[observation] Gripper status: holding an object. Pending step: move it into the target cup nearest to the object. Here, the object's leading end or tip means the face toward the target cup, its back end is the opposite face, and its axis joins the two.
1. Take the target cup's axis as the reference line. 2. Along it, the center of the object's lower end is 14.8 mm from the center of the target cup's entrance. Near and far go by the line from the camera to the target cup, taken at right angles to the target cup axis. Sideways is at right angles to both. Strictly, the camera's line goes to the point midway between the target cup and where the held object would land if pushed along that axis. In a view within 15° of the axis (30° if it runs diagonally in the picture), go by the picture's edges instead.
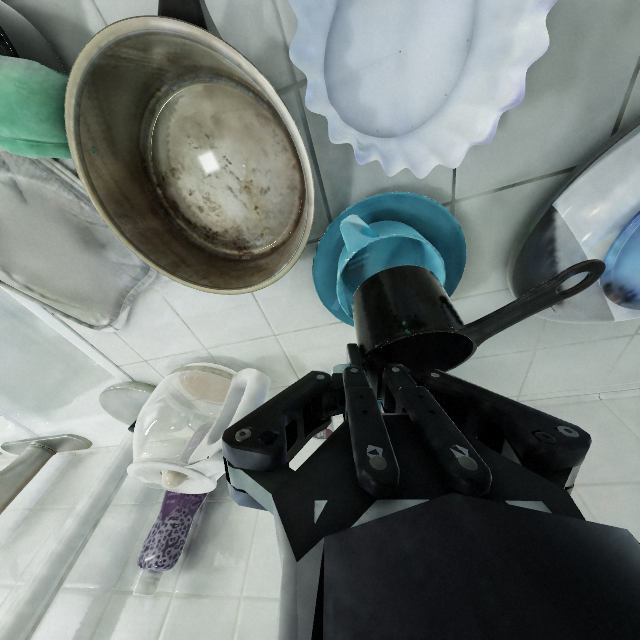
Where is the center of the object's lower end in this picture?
(393, 295)

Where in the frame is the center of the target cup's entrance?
(389, 287)

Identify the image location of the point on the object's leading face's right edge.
(436, 280)

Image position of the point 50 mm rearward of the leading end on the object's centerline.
(410, 348)

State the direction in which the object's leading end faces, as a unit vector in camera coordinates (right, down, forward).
[-0.07, -0.80, 0.59]

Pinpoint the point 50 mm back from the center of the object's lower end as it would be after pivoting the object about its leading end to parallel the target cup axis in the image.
(407, 336)

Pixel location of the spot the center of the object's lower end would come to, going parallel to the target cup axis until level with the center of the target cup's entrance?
(389, 286)

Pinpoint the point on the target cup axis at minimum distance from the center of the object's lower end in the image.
(393, 297)

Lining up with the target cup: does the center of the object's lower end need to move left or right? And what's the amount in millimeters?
0 mm

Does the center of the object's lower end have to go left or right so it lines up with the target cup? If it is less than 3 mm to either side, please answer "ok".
ok

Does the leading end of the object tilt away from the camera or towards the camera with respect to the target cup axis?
towards

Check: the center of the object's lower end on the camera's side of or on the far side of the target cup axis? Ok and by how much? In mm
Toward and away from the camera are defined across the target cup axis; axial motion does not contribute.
camera's side, 1 mm

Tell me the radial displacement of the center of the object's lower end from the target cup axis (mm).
1 mm
